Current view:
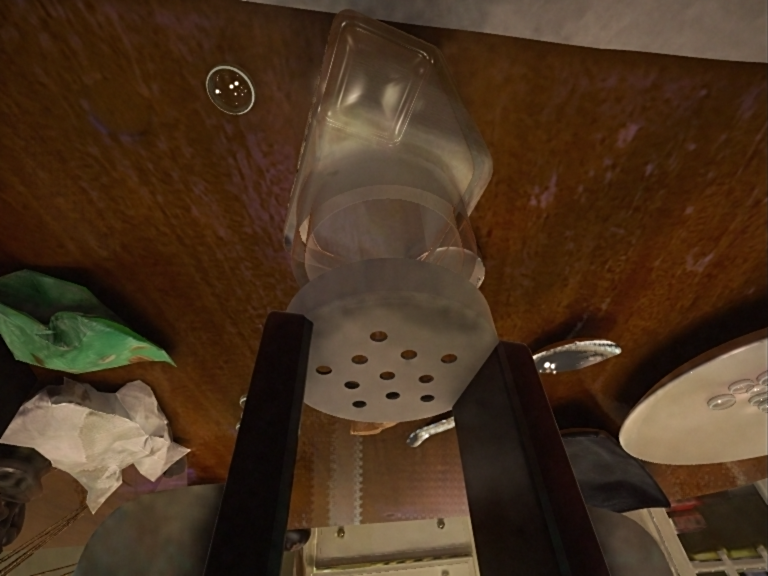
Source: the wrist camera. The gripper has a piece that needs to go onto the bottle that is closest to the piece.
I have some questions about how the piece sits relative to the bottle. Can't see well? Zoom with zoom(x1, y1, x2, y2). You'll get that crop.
zoom(180, 60, 570, 450)
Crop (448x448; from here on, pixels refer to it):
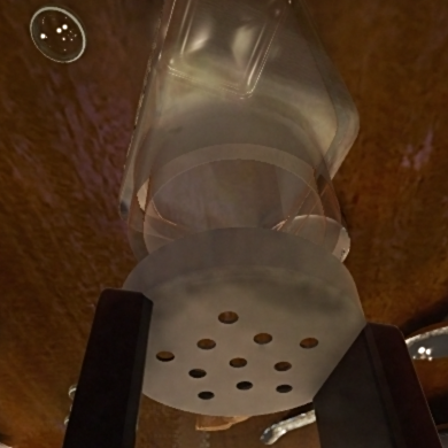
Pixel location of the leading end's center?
[238, 315]
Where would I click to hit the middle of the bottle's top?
[235, 237]
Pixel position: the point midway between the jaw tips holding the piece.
[241, 337]
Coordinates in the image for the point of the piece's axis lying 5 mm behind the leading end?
[239, 339]
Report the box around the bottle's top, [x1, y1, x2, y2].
[126, 142, 342, 304]
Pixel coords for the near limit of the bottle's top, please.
[229, 142]
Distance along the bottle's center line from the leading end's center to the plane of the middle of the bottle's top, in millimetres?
11.4 mm
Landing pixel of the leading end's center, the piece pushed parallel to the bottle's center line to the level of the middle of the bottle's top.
[235, 267]
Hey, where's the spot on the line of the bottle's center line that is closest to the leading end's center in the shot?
[237, 285]
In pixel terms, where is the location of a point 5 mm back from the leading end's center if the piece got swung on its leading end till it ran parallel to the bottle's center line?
[239, 339]
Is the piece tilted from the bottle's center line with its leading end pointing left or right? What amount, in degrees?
right, 1°
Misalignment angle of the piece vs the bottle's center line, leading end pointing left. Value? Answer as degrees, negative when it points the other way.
-1
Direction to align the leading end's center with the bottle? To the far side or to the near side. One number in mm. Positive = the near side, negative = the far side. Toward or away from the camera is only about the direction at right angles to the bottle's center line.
+7.8
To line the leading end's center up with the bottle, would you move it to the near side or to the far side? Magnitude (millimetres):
near side, 7.8 mm
